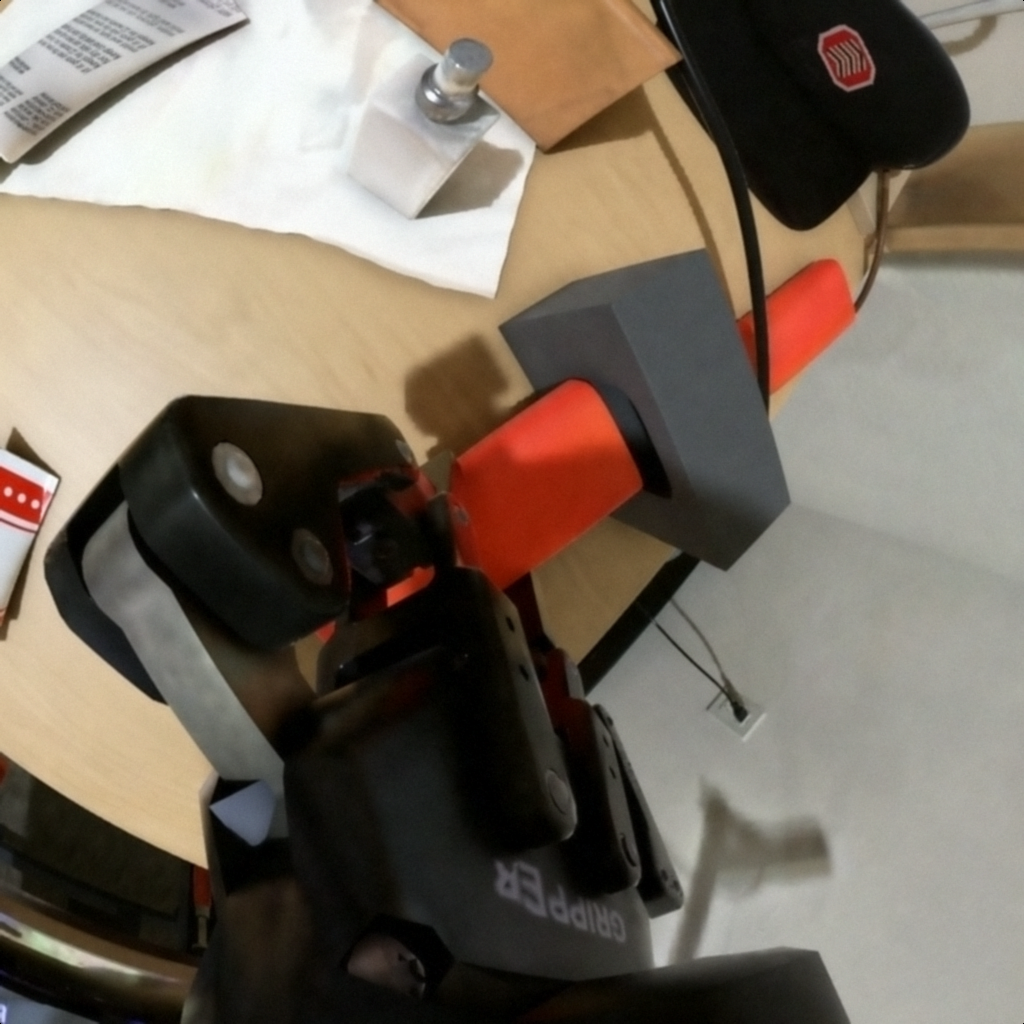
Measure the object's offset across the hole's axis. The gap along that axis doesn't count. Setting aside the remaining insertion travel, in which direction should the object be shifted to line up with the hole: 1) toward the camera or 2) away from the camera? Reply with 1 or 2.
1

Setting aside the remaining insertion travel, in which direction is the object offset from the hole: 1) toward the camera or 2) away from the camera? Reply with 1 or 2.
2

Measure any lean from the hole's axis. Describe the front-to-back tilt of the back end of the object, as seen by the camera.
Leaning away from the camera

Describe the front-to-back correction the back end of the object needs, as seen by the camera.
Leaning toward the camera

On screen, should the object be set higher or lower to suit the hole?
lower

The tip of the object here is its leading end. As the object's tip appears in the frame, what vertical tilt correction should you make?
Tip tilted up
